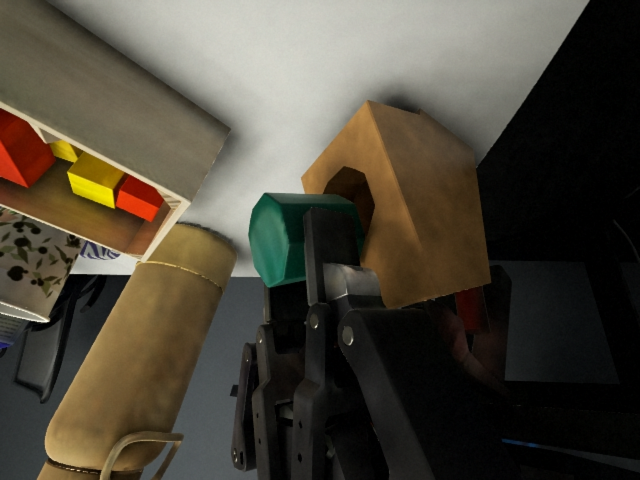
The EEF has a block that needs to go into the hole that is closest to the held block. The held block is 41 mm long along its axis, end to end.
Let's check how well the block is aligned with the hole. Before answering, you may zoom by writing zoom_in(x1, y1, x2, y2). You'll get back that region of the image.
zoom_in(180, 150, 390, 360)
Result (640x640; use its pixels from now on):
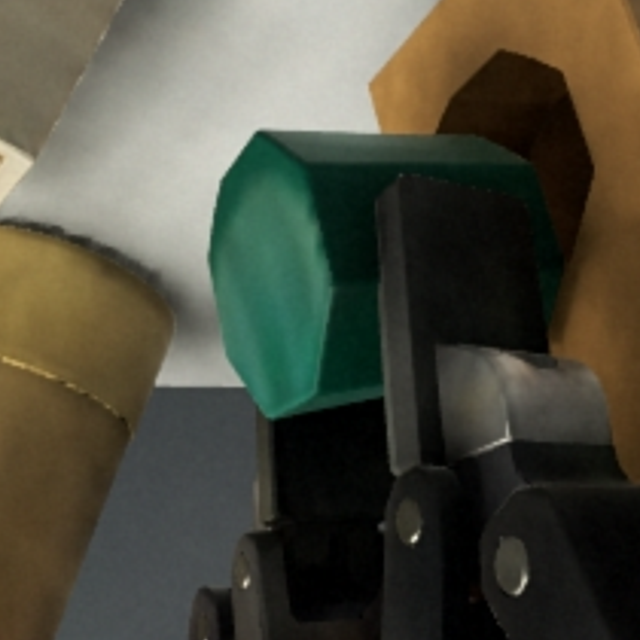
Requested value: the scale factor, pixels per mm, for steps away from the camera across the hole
3.8
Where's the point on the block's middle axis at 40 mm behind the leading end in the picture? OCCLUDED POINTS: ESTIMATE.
(262, 275)
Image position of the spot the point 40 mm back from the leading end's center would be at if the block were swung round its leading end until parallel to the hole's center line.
(261, 271)
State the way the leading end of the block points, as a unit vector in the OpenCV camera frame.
[0.82, -0.06, 0.57]
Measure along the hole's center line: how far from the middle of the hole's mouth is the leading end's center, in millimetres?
3.3 mm
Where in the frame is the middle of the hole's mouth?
(500, 176)
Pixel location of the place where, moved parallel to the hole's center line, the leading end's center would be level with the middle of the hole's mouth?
(498, 259)
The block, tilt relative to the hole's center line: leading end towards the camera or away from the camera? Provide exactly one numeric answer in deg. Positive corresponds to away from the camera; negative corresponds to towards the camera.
0
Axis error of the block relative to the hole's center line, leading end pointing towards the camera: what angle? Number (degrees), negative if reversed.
0
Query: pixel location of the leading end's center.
(482, 260)
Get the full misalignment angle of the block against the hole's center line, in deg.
1°
